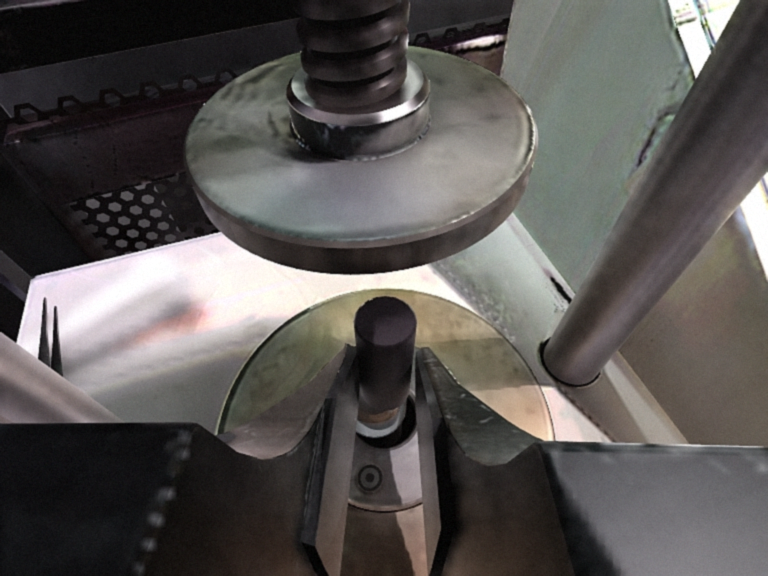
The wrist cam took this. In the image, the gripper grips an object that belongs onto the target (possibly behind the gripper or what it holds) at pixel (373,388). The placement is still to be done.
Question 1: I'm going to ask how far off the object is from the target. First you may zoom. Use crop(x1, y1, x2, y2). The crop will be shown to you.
crop(240, 290, 420, 470)
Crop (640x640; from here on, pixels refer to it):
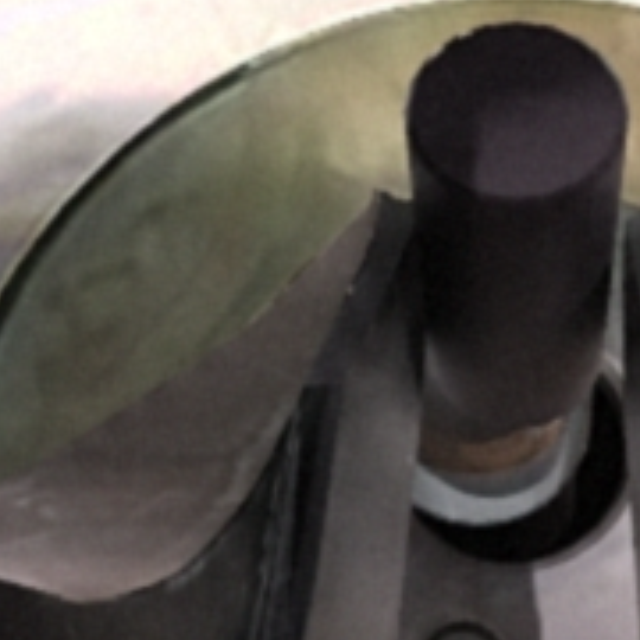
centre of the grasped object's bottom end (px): [516, 347]
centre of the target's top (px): [473, 351]
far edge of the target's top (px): [466, 246]
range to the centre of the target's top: 16.0 cm
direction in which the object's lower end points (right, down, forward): [0.00, 0.61, 0.79]
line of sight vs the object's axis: 24 degrees
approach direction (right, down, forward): [0.02, 0.61, 0.79]
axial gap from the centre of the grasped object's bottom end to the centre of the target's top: 1 mm
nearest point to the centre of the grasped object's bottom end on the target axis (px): [473, 349]
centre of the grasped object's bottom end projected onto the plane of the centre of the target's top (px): [516, 350]
